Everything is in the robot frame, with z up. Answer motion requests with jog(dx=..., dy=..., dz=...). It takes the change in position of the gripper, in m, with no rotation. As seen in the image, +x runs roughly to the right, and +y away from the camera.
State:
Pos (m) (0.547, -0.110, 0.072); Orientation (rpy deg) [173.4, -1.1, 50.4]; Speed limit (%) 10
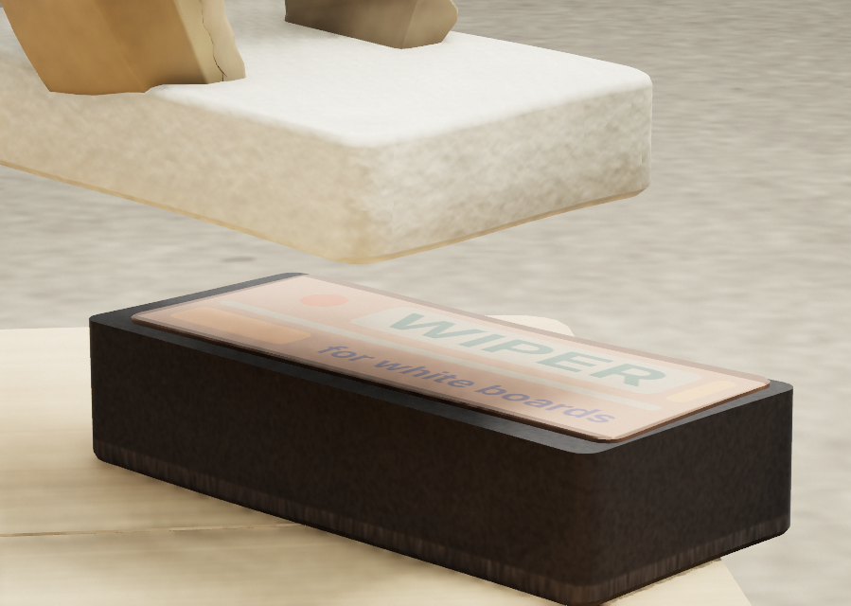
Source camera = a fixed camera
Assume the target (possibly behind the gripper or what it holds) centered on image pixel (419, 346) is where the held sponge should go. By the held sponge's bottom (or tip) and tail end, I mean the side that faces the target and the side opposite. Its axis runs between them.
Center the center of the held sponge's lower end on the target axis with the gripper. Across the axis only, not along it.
jog(dx=0.025, dy=0.021, dz=0.000)
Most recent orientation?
[173.4, -1.1, 50.4]
